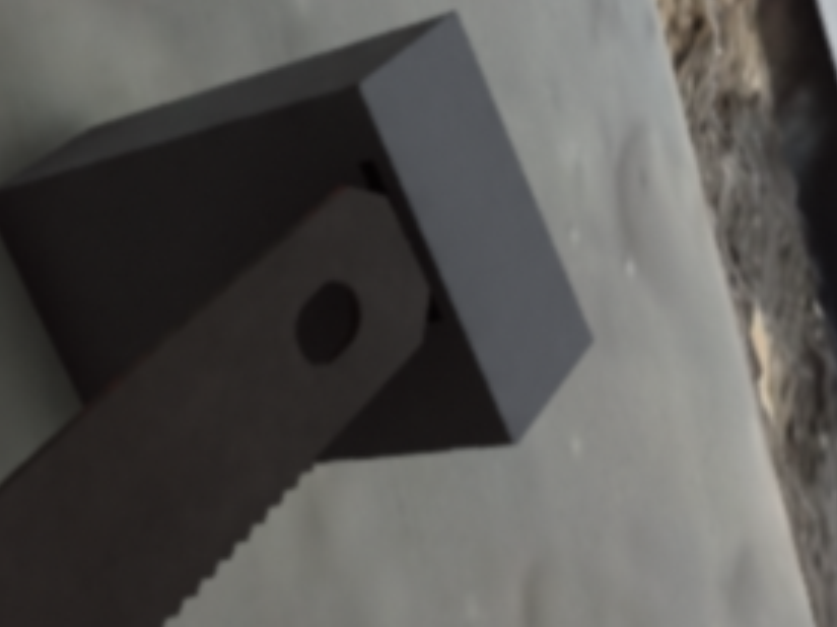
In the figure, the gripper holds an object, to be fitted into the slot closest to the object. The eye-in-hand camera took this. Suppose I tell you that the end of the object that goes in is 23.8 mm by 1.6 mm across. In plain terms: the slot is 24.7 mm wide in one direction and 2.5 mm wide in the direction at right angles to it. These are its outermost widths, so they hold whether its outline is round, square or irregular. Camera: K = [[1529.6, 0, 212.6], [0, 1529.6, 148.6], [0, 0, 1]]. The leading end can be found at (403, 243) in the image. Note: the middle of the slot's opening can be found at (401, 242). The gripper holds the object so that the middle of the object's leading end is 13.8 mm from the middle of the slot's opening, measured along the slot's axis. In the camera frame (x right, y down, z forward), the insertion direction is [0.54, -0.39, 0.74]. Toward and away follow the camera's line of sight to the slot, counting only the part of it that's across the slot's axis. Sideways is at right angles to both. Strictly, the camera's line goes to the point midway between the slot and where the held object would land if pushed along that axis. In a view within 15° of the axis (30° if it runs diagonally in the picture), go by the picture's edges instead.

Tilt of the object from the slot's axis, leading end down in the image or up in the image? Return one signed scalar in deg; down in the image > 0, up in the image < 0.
-1
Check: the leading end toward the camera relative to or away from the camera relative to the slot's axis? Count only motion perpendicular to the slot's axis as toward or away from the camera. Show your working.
Leading end at (403, 243), slot at (401, 242)
Gap along the axis ≈ 13.8 mm
Pushed straight in, it lands at (451, 197)
Its miss has a component of 66.8 px toward the camera
Scale that way ≈ 5.93 px/mm
Offset = 66.8 / 5.93 = 11.3 mm
Answer: toward
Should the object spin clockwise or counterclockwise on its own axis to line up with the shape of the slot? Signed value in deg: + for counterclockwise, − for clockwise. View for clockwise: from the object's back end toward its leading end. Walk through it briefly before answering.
Across its leading end, its midline runs from (377, 186) to (429, 298)
Matched to the slot, that would run from (374, 187) to (432, 298)
So it's rolled about 4° clockwise
Answer: 4
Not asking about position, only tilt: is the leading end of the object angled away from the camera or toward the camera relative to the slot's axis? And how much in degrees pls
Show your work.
Leading end at (403, 243)
50 mm back along its center line: (141, 503)
If it were straight, that would be at (179, 460)
The difference has a component of 66.5 px away from the camera
At about 6.15 px/mm, that's 66.5 / 6.15 = 10.8 mm
Its back end leans asin(10.8 / 50) = 12° that way, so its leading end points toward the camera
Answer: toward, 12°
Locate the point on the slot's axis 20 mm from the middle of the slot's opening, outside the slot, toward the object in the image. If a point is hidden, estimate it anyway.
(329, 311)
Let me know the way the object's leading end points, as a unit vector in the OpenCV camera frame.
[0.63, -0.51, 0.58]
